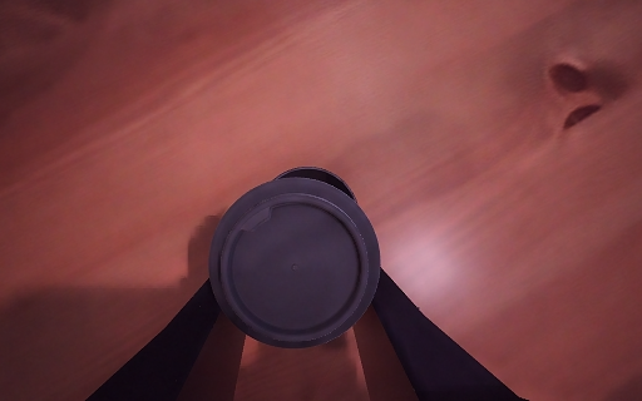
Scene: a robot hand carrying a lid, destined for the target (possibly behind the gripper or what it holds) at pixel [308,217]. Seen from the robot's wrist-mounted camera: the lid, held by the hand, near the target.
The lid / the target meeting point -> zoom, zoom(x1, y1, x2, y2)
zoom(160, 70, 470, 380)
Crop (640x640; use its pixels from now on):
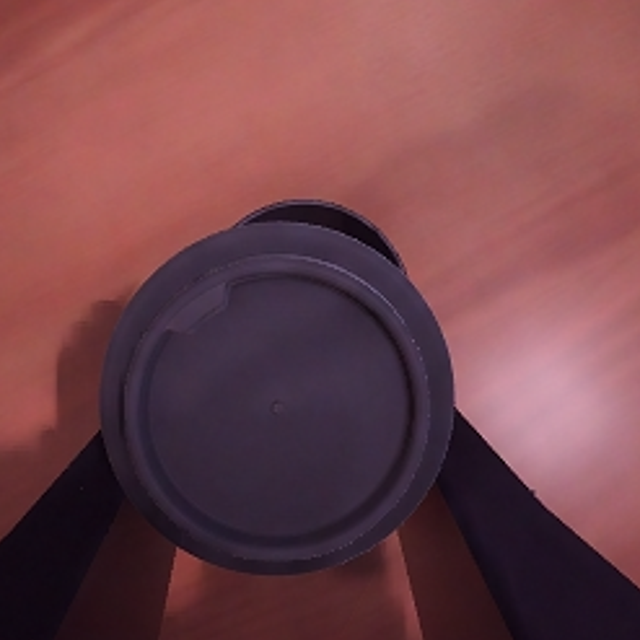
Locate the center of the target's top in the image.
x=305, y=304
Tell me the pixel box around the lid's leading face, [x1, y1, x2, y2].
[103, 222, 451, 567]
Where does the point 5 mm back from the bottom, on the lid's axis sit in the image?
x=278, y=405
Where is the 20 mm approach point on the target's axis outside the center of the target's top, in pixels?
x=307, y=286
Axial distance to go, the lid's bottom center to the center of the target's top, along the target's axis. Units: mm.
Unclear when looking along the axis: roughly 20 to 33 mm. A side view would settle it.
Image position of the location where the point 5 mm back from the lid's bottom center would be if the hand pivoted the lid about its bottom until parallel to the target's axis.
x=278, y=395
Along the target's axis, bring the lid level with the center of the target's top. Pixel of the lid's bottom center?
x=282, y=395
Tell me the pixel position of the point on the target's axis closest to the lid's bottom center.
x=309, y=275
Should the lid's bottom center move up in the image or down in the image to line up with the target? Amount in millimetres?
Up, 12.8 mm
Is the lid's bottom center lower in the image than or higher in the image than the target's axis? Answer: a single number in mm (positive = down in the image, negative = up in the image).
+12.8
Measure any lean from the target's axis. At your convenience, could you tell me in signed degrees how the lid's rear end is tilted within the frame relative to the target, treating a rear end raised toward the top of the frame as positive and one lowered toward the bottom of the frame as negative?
-10.8°
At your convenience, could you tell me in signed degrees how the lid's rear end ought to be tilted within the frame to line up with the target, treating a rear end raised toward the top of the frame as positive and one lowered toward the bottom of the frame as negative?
+10.8°
